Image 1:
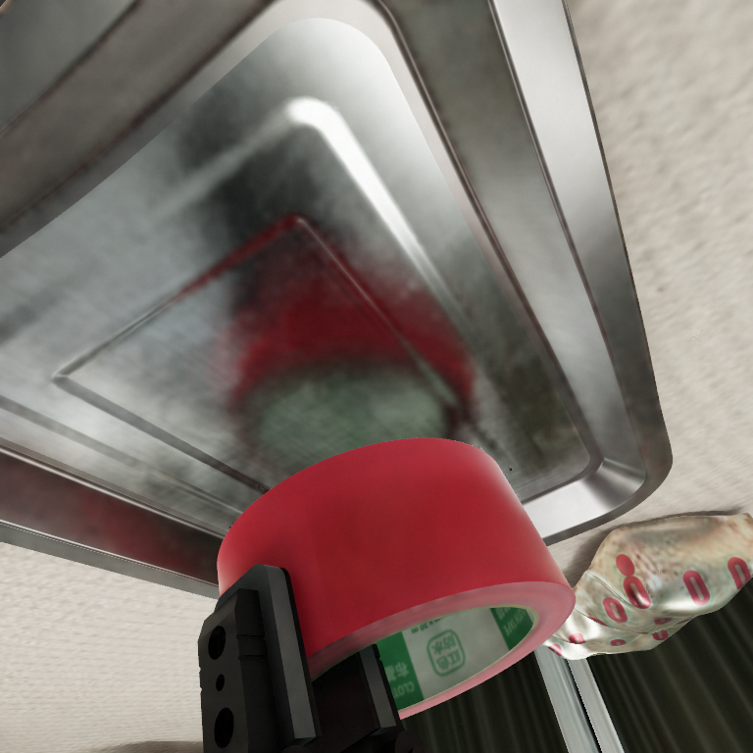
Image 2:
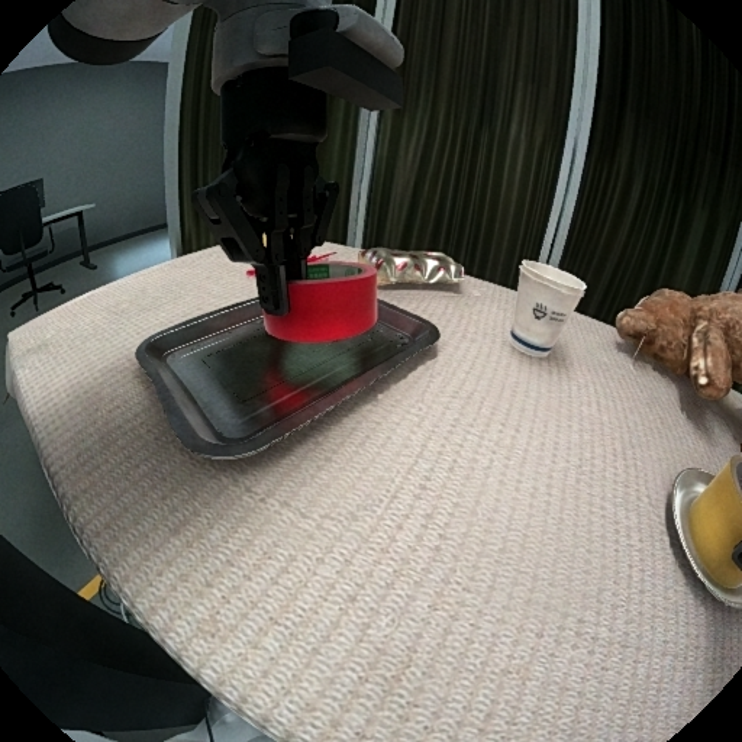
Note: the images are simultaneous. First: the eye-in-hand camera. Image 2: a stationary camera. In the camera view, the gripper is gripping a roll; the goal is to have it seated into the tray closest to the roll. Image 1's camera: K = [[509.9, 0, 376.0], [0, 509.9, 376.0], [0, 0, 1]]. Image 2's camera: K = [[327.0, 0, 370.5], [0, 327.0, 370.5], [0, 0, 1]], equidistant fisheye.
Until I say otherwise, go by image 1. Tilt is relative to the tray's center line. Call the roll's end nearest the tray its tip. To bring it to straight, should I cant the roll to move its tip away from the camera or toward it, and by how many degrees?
Tip toward the camera, 4°
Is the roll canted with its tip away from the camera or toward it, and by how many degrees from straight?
Tip away from the camera, 4°
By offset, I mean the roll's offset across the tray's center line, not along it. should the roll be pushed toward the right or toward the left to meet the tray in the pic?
toward the left
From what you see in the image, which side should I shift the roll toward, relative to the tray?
The left
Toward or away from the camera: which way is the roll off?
Away from the camera
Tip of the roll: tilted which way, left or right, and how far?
7° to the left
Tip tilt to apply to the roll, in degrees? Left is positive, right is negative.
-7°
